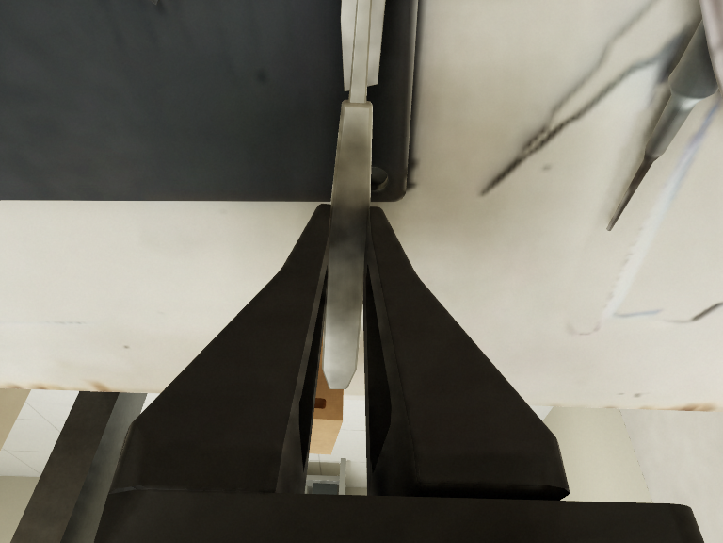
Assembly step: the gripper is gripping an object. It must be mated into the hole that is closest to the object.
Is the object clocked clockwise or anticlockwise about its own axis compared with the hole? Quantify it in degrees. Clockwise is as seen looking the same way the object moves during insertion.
Anticlockwise, 1°
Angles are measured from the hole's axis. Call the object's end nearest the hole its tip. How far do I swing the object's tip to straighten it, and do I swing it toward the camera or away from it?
10°, away from the camera
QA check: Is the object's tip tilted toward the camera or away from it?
The tip is tilted 10° toward the camera.
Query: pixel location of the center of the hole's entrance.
x=309, y=402
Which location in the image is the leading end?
x=338, y=386
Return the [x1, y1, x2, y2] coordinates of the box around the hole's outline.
[292, 396, 326, 408]
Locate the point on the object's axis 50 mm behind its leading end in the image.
x=345, y=276
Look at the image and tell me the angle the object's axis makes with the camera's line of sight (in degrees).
38°
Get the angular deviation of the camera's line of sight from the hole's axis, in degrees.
25°
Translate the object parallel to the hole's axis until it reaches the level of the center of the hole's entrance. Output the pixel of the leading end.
x=332, y=406
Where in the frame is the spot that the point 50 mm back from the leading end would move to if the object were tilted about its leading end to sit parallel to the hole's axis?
x=363, y=302
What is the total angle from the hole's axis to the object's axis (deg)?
13°
